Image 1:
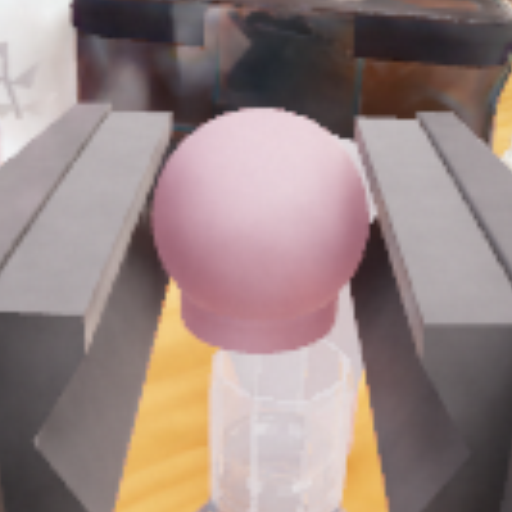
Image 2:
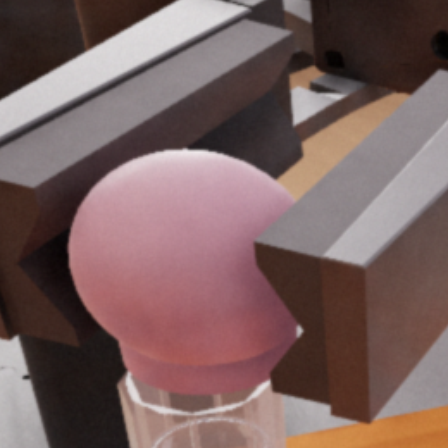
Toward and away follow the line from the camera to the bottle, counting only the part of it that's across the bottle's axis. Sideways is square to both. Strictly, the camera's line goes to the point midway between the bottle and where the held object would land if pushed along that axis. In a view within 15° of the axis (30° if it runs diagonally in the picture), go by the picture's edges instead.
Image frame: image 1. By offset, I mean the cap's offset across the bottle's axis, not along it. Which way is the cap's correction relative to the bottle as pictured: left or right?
Right
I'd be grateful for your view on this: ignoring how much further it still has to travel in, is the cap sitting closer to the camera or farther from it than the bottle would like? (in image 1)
farther
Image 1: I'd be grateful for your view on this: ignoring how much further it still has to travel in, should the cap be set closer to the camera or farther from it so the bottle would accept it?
closer
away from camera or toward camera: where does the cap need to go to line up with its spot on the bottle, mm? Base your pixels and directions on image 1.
toward camera, 2 mm
